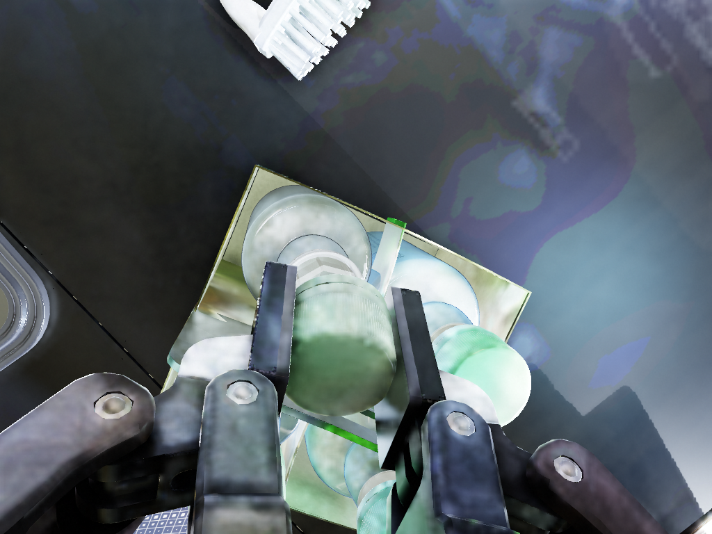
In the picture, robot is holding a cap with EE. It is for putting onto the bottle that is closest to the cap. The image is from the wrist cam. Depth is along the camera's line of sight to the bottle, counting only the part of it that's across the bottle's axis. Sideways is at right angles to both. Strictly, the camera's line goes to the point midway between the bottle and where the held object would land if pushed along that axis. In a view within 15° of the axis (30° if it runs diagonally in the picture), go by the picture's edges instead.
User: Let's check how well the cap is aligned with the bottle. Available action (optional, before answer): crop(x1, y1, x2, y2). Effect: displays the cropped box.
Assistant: crop(240, 240, 440, 440)
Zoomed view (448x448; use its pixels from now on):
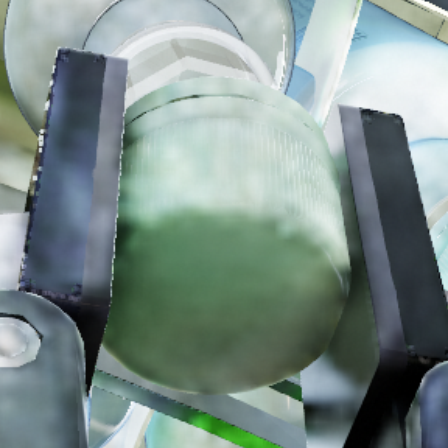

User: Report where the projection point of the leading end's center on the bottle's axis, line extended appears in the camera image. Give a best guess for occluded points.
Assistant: [207, 168]

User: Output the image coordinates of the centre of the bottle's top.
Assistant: [196, 145]

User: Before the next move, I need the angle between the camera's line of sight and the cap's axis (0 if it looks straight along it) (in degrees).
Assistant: 38°

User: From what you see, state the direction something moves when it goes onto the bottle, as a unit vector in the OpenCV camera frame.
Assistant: [-0.16, -0.18, 0.97]

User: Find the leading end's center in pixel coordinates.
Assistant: [214, 172]

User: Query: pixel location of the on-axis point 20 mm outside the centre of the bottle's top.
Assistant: [219, 196]

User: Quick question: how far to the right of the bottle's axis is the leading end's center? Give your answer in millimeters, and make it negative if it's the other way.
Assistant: 0.5

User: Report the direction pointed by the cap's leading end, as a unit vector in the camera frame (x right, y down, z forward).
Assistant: [-0.05, -0.55, 0.84]

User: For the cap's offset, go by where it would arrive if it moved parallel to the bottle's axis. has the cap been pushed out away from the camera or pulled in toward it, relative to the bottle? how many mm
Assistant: pushed out away from the camera, 0.8 mm

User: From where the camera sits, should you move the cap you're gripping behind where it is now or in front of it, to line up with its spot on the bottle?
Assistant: In front

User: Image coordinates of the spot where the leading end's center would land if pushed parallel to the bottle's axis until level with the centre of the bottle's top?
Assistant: [203, 149]

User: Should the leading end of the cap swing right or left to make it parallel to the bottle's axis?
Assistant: Left

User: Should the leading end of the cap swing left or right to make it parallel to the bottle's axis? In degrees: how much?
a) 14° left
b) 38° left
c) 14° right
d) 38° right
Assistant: a

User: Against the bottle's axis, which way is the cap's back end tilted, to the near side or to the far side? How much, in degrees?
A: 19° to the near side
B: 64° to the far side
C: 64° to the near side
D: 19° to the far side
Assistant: D

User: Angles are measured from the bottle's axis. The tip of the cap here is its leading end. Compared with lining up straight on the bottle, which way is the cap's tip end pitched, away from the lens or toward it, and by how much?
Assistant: Toward the lens, 19°
